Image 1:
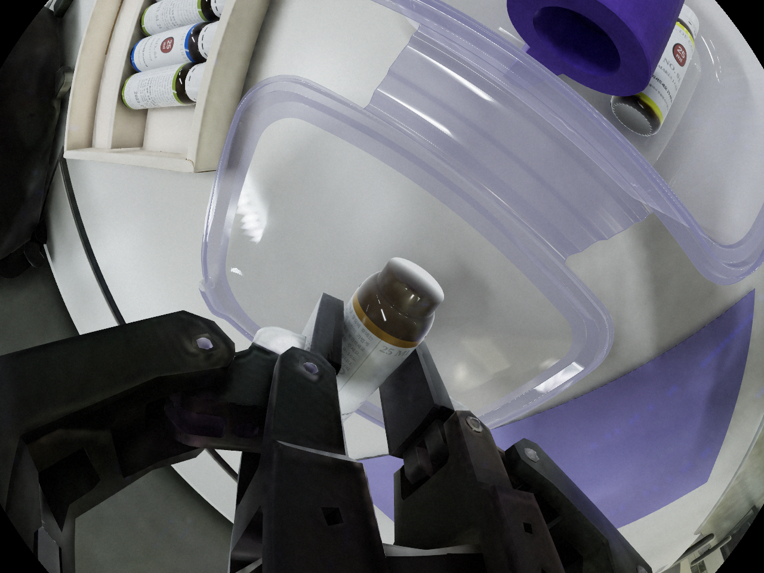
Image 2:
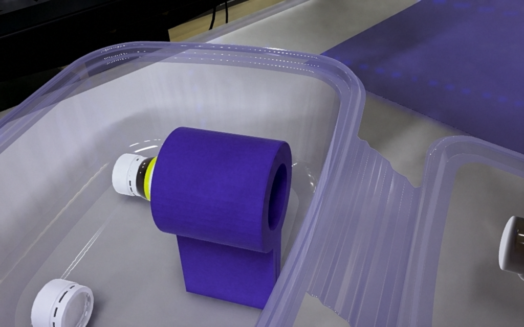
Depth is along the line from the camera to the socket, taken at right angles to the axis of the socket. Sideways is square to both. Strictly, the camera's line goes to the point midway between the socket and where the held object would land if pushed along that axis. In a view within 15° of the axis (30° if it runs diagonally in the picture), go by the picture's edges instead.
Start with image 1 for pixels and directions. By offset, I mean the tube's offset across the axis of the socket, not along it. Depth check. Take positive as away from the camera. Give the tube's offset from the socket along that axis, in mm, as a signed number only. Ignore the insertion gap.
+3.2
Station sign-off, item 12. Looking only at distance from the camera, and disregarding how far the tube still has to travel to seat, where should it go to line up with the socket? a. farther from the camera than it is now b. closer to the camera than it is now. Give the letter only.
b
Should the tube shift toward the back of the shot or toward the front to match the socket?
Toward the front
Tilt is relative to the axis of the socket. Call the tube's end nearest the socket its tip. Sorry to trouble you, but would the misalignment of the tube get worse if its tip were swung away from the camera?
No
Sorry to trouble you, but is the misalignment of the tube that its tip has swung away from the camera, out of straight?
No
